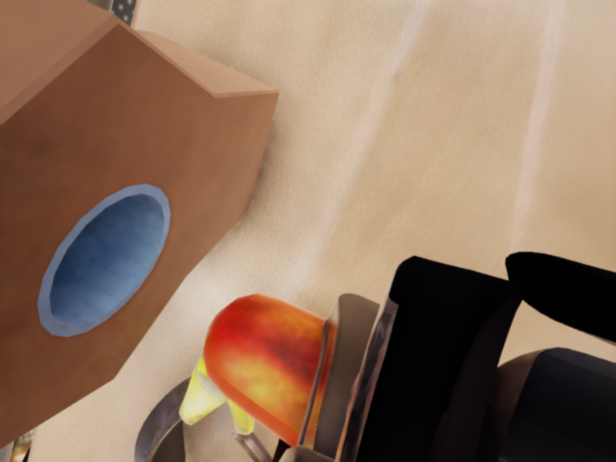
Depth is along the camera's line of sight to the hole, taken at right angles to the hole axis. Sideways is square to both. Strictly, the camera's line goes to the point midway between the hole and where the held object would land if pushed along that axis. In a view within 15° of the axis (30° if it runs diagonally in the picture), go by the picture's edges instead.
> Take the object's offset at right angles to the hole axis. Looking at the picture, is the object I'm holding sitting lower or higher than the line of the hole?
lower
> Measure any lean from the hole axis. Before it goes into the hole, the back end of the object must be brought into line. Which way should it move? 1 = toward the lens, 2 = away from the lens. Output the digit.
2
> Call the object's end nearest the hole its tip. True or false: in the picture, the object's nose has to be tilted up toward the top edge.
False
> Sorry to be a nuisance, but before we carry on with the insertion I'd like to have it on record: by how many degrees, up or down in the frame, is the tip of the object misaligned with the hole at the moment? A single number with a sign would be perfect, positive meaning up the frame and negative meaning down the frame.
+1.7°
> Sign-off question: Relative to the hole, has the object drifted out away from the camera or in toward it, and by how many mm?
Out away from the camera, 15 mm
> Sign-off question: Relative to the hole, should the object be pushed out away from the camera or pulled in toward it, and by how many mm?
In toward the camera, 15 mm
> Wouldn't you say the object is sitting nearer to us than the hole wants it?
No
